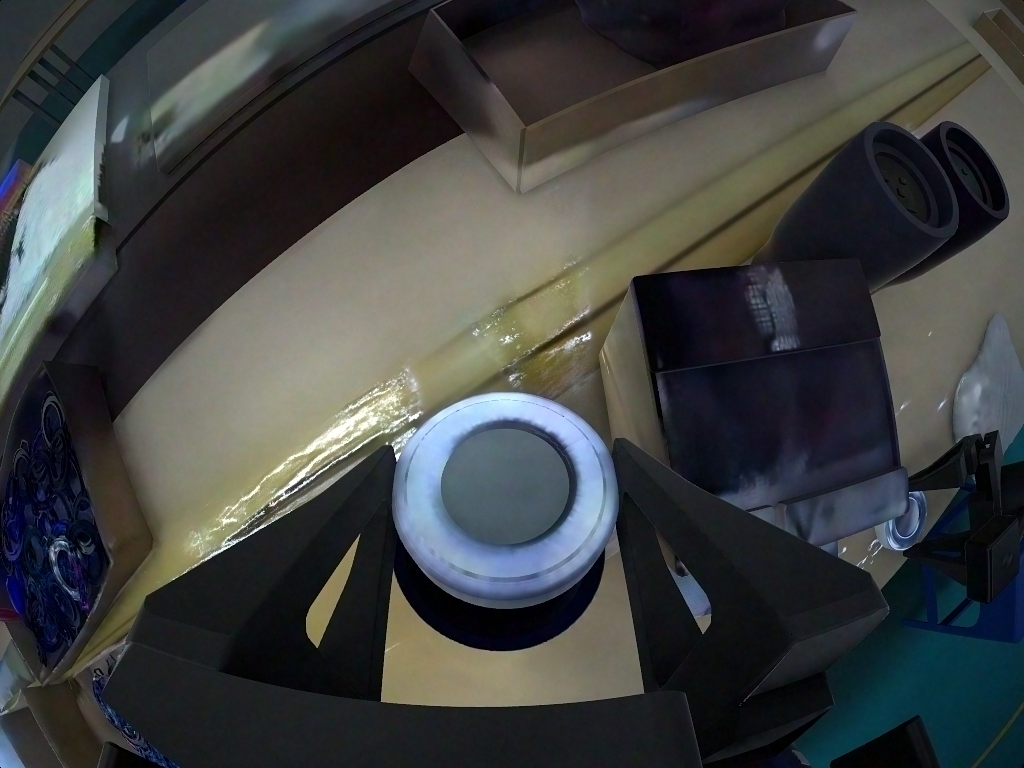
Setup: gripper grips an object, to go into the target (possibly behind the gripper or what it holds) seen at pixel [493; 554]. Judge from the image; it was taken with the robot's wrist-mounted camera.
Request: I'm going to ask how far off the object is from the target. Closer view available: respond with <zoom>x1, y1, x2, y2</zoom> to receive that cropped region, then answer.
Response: <zoom>250, 290, 690, 730</zoom>
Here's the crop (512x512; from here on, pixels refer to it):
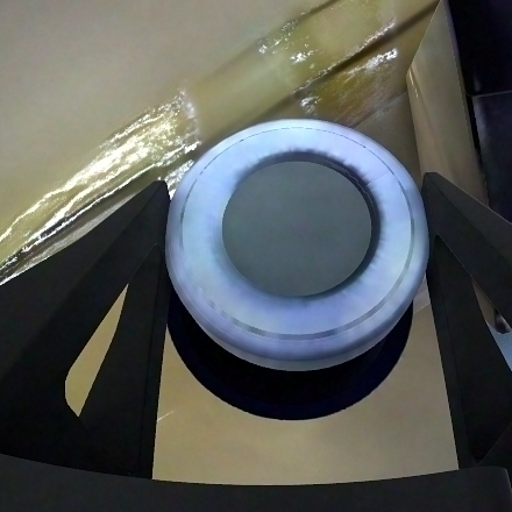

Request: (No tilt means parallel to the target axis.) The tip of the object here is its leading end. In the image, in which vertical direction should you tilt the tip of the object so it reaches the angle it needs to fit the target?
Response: Up

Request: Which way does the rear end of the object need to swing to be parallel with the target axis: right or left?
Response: Left

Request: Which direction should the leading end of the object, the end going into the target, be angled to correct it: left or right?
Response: right

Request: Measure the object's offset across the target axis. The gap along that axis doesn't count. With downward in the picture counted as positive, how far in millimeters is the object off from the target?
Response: -20.0 mm

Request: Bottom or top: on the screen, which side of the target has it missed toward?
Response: top

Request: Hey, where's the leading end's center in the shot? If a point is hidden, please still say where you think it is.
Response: x=297, y=249

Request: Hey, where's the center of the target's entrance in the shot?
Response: x=283, y=307

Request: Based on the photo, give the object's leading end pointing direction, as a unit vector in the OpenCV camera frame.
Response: [0.00, 0.62, 0.79]

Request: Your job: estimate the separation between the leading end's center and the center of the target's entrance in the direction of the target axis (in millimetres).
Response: 21.2 mm

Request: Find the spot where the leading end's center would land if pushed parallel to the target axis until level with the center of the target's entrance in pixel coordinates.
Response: x=305, y=240
